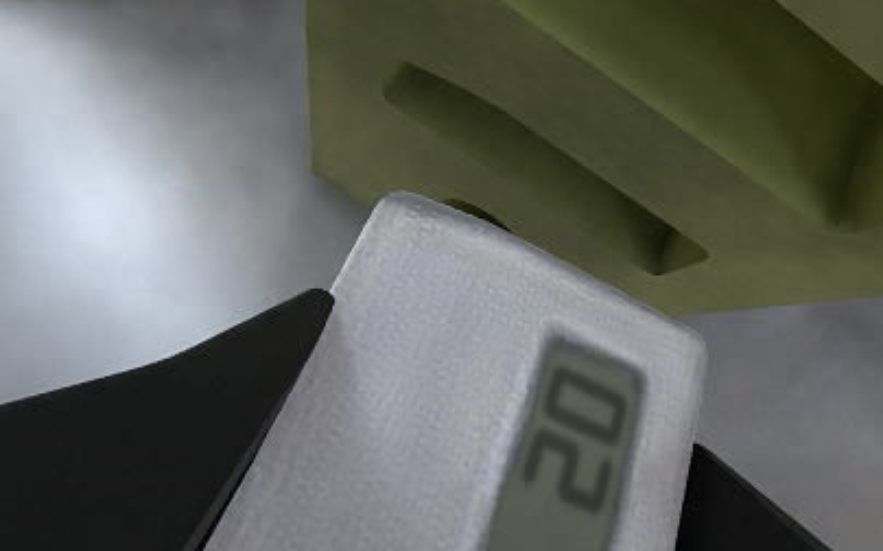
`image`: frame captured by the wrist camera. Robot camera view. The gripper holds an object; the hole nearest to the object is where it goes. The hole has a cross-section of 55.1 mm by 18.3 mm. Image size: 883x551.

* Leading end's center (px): [547, 272]
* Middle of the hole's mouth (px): [541, 173]
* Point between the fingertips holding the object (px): [497, 404]
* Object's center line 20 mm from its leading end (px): [502, 404]
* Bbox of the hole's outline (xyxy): [382, 55, 703, 275]
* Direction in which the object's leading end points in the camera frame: [0.34, -0.83, 0.45]
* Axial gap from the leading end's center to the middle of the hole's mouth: 11.3 mm
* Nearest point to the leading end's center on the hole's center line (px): [506, 236]
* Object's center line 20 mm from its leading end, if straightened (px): [484, 397]
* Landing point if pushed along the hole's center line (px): [578, 211]
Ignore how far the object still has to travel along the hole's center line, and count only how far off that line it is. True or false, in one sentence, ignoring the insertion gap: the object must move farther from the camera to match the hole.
False, it must not move farther from the camera.
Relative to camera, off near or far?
Far
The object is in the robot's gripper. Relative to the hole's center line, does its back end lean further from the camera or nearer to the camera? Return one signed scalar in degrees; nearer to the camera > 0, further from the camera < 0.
4
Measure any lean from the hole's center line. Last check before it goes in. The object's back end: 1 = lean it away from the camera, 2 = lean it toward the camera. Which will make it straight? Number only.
1
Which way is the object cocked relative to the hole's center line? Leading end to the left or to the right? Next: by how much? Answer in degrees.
7° left
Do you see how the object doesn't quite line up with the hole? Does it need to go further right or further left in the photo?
It needs to go further left.
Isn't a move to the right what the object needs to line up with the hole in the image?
No
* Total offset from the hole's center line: 9.6 mm
